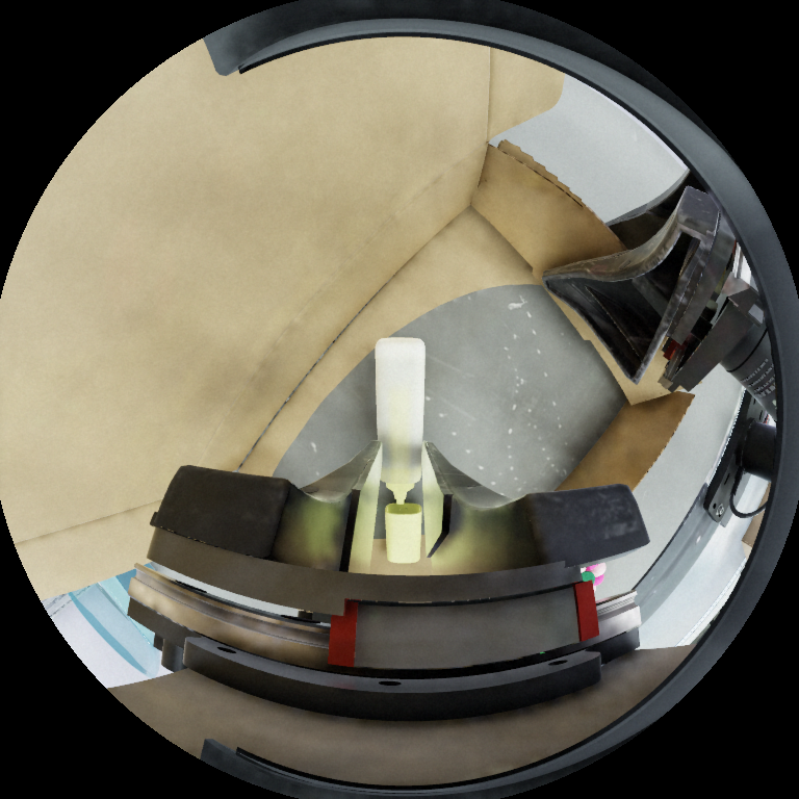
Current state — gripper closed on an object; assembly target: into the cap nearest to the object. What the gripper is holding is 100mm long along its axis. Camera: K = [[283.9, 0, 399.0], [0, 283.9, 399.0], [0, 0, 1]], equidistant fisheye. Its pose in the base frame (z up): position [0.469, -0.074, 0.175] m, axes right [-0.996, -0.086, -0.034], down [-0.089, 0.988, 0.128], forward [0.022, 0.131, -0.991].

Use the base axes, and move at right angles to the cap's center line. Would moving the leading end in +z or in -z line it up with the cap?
-z

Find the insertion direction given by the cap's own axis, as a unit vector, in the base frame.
[-0.09, 1.00, 0.00]

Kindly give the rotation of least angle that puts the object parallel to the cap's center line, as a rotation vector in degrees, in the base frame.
[16, 2, 1]

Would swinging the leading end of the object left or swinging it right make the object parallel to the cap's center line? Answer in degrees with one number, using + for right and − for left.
0

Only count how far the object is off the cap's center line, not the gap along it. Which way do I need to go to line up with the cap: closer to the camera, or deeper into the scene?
Deeper into the scene.

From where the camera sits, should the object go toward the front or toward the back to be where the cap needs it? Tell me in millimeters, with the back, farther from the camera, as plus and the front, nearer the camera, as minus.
+5.9 mm

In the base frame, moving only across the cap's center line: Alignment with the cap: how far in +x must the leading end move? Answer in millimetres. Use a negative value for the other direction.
-1.9

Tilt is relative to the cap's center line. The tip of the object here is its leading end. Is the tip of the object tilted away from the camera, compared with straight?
Yes

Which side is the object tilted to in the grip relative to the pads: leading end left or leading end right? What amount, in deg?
right, 1°
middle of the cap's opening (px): (403, 508)
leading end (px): (400, 503)
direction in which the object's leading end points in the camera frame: [0.00, 0.92, 0.40]
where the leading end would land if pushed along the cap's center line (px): (400, 513)
